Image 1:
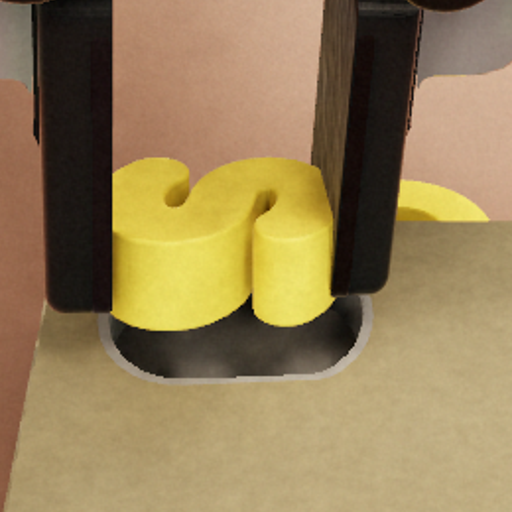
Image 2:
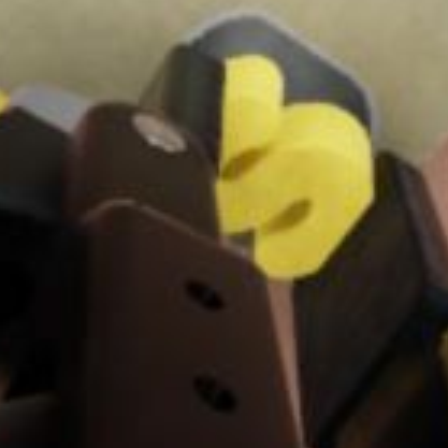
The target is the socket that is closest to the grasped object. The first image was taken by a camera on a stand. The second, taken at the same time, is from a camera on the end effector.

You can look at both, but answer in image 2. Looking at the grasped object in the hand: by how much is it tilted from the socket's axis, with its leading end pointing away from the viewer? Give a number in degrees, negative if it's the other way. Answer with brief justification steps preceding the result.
If it were straight, the grasped object would be seen about 23° from end-on
It's seen about 30° from end-on
Its rear end leans 30 - 23 = 7° away from the viewer, so its leading end points toward the viewer
Answer: -7
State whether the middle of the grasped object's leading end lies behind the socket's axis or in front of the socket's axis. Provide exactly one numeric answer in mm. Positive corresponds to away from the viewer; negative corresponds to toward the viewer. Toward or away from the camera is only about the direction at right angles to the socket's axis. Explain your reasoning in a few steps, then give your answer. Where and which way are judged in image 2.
Image 2: leading end at (269, 146), socket at (266, 118)
Image 1: leading end at (221, 282), socket at (238, 312)
Let g be the gap along the axis, d the offset away from image 2's camera, and s the offset to the right in image 2
s ≈ 0.1 mm
In image 2 it looks 3.4 mm out along the axis: 0.36 g + 0.93 d = 3.4
In image 1 it looks 3.3 mm out along the axis: 0.76 g + 0.48 d - 0.43 s = 3.3
Solving: g = 2.8 mm, d = 2.6 mm
Answer: 2.6
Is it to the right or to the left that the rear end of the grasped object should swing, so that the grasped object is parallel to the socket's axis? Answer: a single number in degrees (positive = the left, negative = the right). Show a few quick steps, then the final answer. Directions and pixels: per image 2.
Leading end at (269, 146)
10 mm back along its center line: (266, 188)
If it were straight, that would be at (273, 179)
The difference has a component of 7.9 px to the left
At about 8.58 px/mm, that's 7.9 / 8.58 = 0.9 mm
Its rear end leans asin(0.9 / 10) = 5° that way, so its leading end points to the right
Answer: -5
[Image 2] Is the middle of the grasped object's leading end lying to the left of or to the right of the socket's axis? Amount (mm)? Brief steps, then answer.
Leading end at (269, 146), socket at (266, 118)
Gap along the axis ≈ 2.6 mm
Pushed straight in, it lands at (268, 138)
Its miss has a component of 0.4 px to the right
Scale that way ≈ 7.95 px/mm
Offset = 0.4 / 7.95 = 0.1 mm
Answer: 0.1 mm right
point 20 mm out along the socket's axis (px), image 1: (239, 163)
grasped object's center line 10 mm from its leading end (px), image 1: (220, 202)
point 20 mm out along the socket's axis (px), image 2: (273, 185)
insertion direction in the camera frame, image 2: [-0.04, -0.41, 0.91]
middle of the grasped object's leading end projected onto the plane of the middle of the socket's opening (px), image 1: (221, 301)
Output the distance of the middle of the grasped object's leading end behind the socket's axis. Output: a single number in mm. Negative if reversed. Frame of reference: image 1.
2.0
